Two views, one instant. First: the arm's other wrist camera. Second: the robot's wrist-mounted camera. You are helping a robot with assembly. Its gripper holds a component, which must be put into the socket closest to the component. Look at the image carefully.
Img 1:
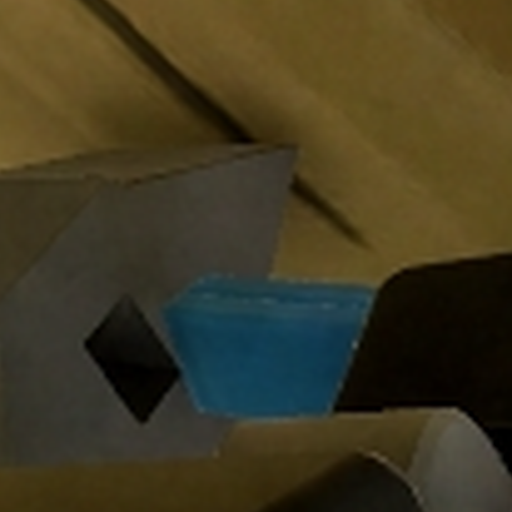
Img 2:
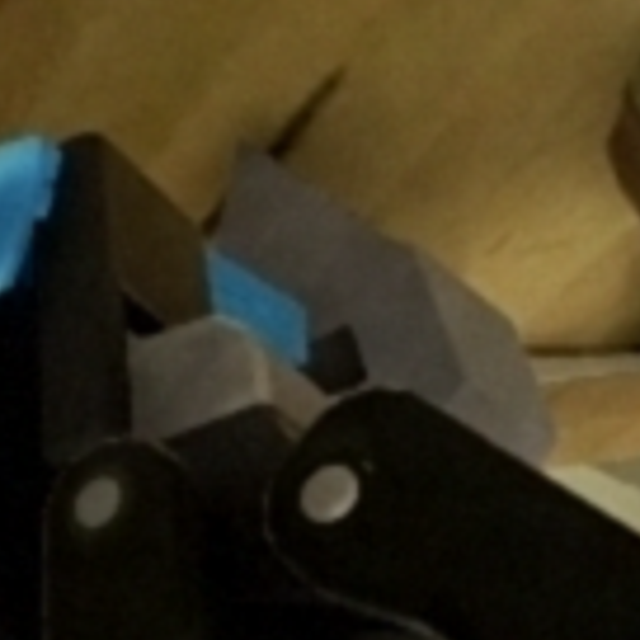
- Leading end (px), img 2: (261, 346)

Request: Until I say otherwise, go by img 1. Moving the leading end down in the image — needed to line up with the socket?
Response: Yes

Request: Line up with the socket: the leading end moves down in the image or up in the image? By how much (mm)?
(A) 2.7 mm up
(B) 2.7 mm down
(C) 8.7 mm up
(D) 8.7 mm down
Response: B
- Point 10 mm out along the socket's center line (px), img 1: (195, 366)

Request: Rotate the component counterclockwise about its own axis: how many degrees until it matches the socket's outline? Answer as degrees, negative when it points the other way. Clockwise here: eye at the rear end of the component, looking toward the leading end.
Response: 14
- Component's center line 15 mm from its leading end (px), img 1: (302, 353)
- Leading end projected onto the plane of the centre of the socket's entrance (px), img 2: (297, 365)
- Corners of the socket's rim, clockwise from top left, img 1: (127, 289), (182, 372), (141, 428), (82, 344)
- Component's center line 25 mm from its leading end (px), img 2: (156, 288)
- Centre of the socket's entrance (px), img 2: (314, 372)
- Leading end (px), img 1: (199, 341)
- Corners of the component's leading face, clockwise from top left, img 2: (214, 326), (306, 305), (309, 366), (216, 385)
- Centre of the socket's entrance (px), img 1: (134, 359)
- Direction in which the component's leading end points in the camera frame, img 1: [-0.76, 0.04, 0.65]
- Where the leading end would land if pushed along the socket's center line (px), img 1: (136, 335)
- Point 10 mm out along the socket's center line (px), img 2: (278, 354)

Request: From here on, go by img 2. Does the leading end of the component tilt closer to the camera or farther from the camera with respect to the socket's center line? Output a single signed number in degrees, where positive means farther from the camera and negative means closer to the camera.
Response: 1
